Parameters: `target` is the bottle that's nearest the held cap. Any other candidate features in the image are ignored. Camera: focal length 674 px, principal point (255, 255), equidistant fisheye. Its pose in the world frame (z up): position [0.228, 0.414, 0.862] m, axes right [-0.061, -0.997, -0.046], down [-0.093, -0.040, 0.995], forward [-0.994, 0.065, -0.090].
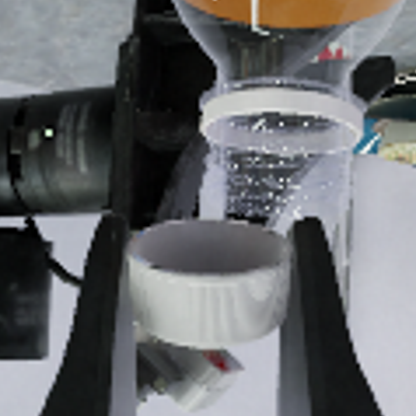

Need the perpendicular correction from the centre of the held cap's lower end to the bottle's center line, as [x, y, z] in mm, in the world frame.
[0.6, -12.4, 0.0]
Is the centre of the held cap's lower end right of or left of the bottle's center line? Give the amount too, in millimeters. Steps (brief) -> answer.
Leading end at (210, 244), bottle at (279, 208)
Gap along the axis ≈ 7.0 mm
Pushed straight on, it lands at (212, 206)
Its miss has a component of 67.5 px left
Scale that way ≈ 5.48 px/mm
Offset = 67.5 / 5.48 = 12.3 mm
Answer: left, 12.3 mm
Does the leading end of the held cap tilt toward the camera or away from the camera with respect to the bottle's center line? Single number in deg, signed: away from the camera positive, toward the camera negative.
-27
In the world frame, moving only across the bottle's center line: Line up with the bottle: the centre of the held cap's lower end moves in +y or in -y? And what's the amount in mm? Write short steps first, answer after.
Move right ≈ 12.3 mm, along [-0.08, -1.00, 0.00]
Move away from the camera ≈ -1.6 mm, along [-1.00, 0.08, 0.00]
y: 12.3 × -1.0 + -1.6 × 0.08 = -12.4 mm
Answer: -y, 12.4 mm
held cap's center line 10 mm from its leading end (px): (209, 294)
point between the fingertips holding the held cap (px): (210, 249)
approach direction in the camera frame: [0.05, -0.99, 0.09]
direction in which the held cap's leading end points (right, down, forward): [0.04, -0.93, -0.37]
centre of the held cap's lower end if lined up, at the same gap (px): (278, 246)
